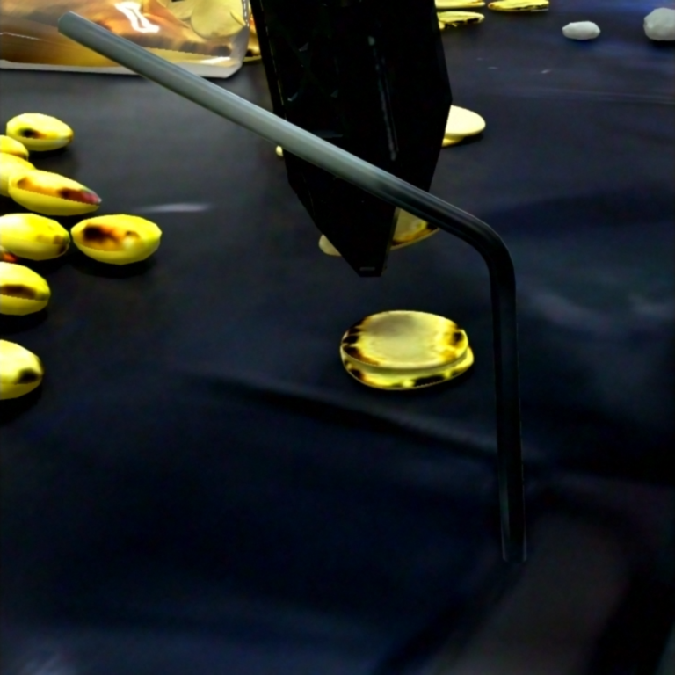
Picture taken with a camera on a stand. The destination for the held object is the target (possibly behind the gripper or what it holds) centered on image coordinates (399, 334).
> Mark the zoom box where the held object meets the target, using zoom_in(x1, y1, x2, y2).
zoom_in(290, 140, 550, 400)
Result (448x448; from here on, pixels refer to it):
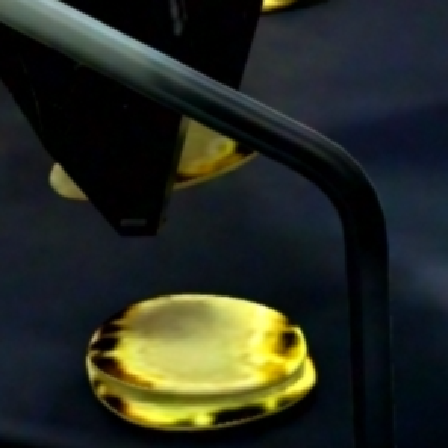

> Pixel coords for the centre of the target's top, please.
x=189, y=335

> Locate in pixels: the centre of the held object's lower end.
x=159, y=167

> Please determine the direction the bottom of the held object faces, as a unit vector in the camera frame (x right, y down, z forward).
[0.22, 0.91, 0.34]

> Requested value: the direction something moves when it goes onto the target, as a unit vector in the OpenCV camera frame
[0.03, 0.91, 0.41]

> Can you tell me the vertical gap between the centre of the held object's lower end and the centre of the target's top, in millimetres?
25.0 mm

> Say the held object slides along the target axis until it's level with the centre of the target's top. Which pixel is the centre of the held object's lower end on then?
x=161, y=321

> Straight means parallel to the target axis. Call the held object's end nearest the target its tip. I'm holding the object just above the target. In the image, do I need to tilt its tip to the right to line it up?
No

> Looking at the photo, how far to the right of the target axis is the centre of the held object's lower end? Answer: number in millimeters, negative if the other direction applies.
-4.1

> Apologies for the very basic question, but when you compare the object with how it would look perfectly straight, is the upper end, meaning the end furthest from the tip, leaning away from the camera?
Yes

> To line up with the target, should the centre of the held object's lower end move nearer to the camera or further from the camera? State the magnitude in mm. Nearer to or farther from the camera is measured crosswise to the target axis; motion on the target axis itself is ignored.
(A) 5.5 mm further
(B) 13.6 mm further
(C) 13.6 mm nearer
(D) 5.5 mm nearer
D

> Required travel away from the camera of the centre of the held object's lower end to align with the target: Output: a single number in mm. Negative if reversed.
-5.5
